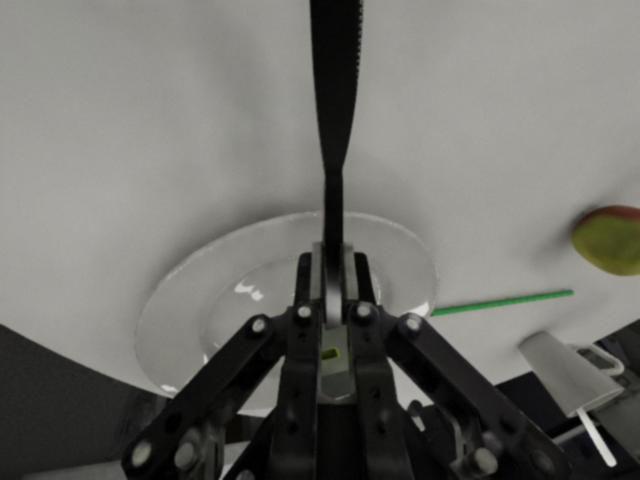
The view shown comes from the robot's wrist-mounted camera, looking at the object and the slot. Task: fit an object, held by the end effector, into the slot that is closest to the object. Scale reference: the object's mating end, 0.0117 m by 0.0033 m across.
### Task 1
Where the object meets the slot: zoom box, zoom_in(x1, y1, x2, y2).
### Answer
zoom_in(260, 280, 380, 400)
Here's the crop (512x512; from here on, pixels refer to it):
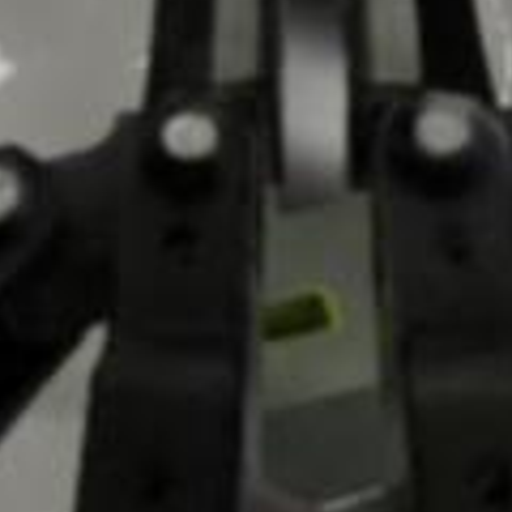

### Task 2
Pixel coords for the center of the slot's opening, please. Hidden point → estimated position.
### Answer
[285, 318]

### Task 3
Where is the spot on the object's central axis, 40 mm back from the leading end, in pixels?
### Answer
[308, 31]

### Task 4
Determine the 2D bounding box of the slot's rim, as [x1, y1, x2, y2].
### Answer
[238, 291, 333, 346]

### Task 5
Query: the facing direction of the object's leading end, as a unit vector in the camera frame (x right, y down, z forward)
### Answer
[0.03, 0.80, 0.60]

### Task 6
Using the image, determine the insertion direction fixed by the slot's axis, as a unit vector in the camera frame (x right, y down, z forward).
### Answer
[-0.09, 0.80, 0.59]

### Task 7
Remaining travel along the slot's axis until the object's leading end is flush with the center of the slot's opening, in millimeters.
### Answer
34 mm

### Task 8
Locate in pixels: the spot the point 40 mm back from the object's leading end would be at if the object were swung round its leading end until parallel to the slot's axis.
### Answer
[341, 29]

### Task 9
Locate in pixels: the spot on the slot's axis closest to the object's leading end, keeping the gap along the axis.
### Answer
[308, 202]

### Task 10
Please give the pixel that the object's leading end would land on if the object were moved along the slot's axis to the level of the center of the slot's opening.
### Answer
[285, 318]

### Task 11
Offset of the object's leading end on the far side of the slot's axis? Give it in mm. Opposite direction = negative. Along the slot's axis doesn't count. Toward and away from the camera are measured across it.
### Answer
0

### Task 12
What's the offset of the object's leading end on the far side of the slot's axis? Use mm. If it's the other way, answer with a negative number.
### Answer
0

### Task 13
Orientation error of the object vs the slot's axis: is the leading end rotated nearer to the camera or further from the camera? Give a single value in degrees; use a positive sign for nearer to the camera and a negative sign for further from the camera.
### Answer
-2

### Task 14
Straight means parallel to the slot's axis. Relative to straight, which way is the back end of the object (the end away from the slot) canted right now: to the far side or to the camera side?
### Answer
Camera side

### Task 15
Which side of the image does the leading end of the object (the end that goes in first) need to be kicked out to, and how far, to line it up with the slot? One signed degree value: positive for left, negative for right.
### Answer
7°

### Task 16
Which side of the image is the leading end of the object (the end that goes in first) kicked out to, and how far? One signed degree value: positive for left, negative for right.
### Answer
-7°
